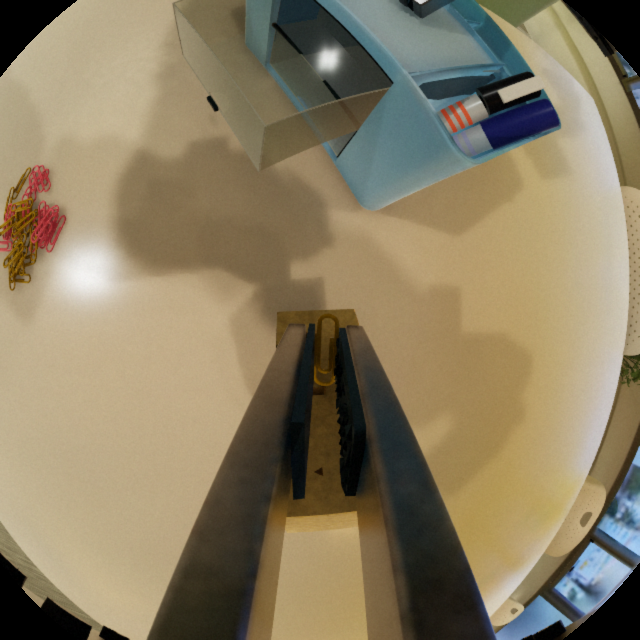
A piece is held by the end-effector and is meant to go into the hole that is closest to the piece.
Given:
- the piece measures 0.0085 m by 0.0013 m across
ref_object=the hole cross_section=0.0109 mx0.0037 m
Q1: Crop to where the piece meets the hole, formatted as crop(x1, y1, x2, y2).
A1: crop(270, 310, 370, 410)
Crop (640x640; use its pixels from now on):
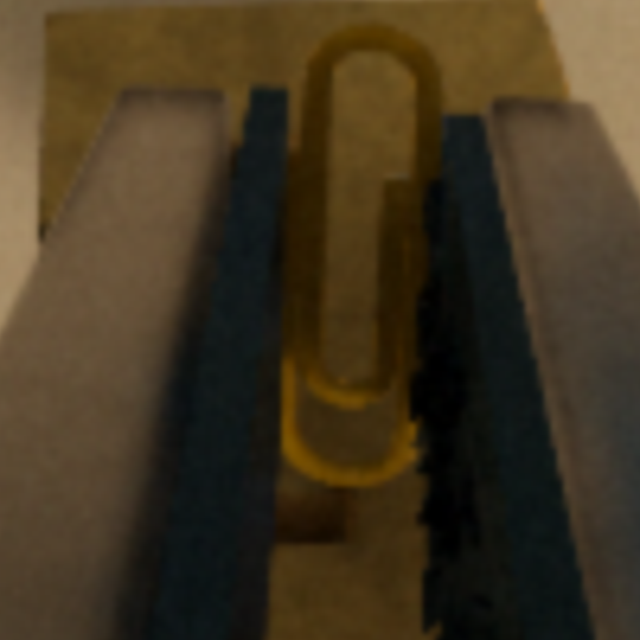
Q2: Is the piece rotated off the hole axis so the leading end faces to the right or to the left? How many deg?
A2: Right, 1°
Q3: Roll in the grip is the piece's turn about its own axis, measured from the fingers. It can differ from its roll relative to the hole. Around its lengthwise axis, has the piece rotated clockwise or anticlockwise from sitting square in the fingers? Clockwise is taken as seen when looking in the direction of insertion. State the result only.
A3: Clockwise
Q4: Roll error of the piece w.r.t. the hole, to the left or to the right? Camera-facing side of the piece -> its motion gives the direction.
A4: Left
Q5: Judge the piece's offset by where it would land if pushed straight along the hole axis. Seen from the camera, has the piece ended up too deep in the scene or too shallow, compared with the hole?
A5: Too deep
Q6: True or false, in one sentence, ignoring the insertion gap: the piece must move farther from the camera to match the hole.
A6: False, it must not move farther from the camera.
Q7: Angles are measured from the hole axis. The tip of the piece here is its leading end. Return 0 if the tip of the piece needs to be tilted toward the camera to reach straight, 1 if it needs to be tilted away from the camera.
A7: 1
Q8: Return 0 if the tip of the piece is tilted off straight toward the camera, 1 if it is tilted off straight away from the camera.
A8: 0
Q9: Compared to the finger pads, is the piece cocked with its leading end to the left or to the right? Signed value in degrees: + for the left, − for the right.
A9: 0
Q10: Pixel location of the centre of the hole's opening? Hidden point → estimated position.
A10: (266, 521)
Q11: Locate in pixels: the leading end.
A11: (342, 484)
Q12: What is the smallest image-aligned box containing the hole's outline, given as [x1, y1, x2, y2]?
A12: [172, 491, 360, 551]
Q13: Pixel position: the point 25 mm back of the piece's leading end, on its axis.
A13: (358, 102)
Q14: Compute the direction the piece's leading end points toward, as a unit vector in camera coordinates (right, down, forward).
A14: [-0.02, 0.88, 0.47]
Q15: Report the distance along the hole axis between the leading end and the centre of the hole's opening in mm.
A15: 2.8 mm
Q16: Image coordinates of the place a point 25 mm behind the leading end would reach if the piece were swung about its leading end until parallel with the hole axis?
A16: (362, 163)
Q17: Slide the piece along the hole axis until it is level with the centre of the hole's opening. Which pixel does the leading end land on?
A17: (340, 512)
